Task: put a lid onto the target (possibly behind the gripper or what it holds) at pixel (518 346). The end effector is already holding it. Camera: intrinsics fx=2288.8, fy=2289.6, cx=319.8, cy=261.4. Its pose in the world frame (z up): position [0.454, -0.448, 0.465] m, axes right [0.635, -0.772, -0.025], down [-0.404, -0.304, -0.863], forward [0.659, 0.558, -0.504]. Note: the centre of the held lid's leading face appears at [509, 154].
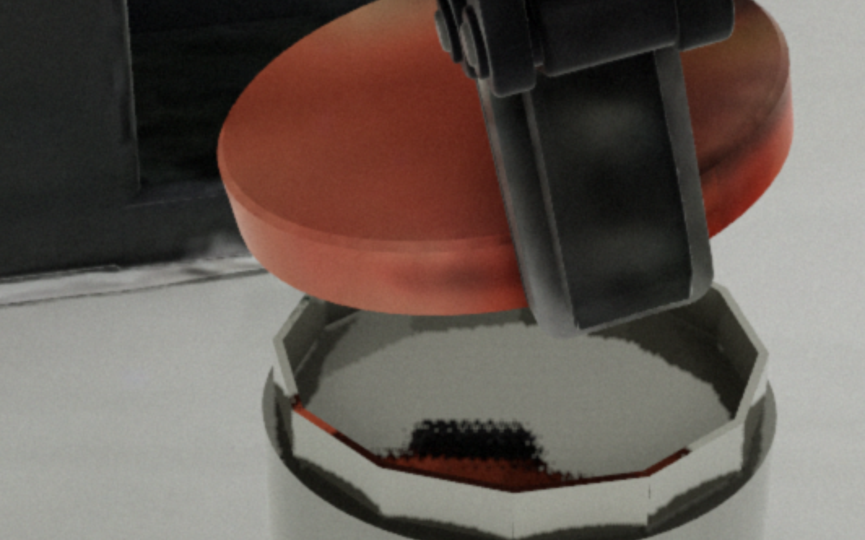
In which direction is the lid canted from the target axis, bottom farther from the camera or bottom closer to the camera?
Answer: farther
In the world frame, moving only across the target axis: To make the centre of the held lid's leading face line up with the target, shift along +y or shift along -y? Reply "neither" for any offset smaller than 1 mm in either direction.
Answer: -y
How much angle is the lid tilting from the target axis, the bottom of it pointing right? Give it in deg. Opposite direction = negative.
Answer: 11
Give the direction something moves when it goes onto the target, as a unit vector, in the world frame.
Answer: [0.00, 0.00, -1.00]
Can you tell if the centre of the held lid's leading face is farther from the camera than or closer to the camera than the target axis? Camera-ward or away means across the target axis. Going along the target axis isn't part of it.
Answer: farther
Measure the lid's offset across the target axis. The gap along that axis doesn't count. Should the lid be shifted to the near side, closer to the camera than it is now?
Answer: Yes
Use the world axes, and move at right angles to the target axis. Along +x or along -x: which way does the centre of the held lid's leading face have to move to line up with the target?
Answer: -x
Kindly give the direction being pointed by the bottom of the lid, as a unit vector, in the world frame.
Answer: [0.14, -0.13, -0.98]
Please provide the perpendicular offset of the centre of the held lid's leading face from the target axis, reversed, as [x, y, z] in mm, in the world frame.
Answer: [-1.1, -2.9, 0.0]
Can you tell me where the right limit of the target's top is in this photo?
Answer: [765, 352]
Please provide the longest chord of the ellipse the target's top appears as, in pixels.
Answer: 490
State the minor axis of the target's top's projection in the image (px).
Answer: 262
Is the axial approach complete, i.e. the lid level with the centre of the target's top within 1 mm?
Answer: no
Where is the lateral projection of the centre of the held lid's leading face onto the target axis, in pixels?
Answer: [522, 163]
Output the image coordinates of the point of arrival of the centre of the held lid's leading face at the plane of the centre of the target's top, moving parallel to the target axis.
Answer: [506, 336]
